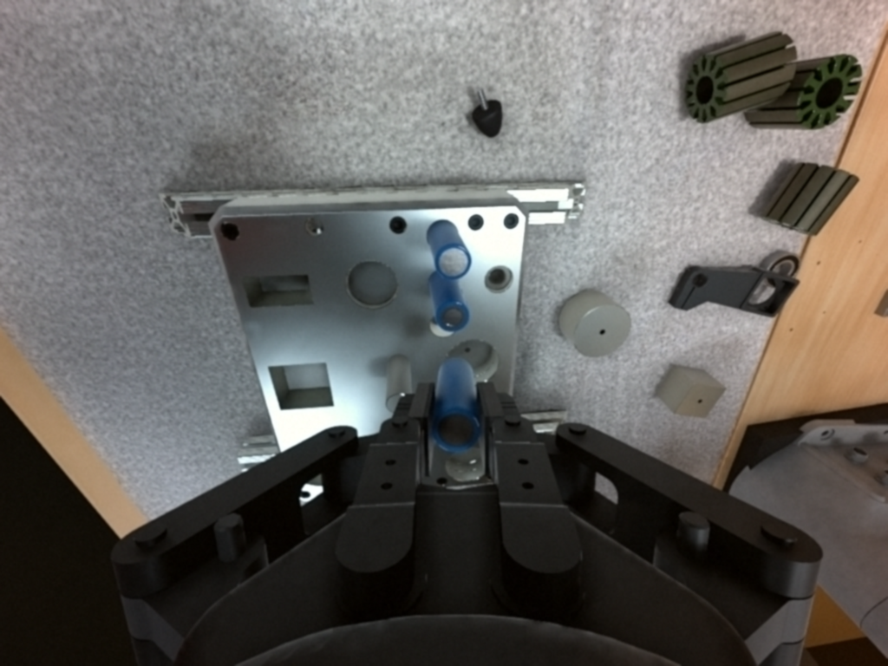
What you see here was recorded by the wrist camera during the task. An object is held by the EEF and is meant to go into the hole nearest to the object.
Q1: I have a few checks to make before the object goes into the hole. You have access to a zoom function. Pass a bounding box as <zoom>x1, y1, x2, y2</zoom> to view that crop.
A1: <zoom>330, 270, 600, 540</zoom>
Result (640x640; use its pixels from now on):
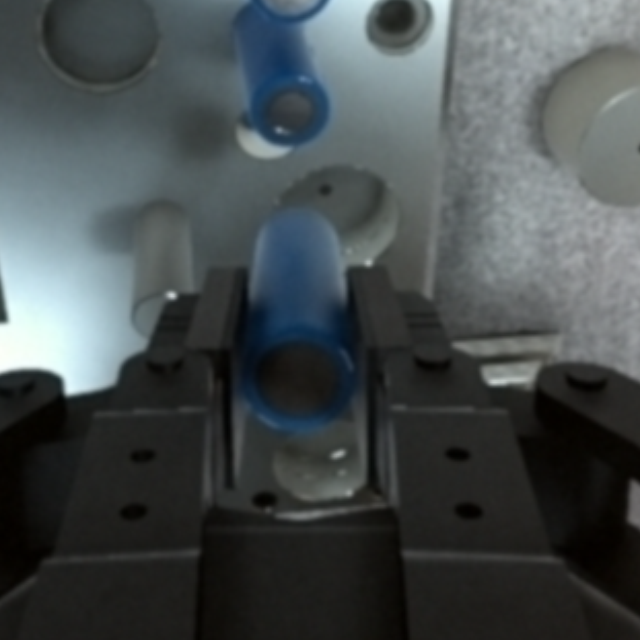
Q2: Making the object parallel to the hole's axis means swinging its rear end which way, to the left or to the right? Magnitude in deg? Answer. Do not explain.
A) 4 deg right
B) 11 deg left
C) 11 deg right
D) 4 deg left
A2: A
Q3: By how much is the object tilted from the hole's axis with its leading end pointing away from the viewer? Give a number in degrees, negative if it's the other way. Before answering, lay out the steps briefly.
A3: Leading end at [297, 246]
50 mm back along its center line: [297, 342]
If it were straight, that would be at [336, 409]
The difference has a component of 63.6 px toward the viewer
At about 4.27 px/mm, that's 63.6 / 4.27 = 14.9 mm
Its rear end leans asin(14.9 / 50) = 17° that way, so its leading end points away from the viewer
Final answer: 17
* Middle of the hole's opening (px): [269, 130]
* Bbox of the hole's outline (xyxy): [236, 101, 301, 158]
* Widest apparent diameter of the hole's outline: 66 px
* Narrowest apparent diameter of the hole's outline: 57 px
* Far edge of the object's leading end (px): [305, 283]
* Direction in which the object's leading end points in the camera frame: [0.03, -0.22, 0.97]
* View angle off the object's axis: 19 deg
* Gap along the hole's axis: 57.9 mm
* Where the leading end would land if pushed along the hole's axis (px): [268, 127]
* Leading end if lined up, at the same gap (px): [298, 249]
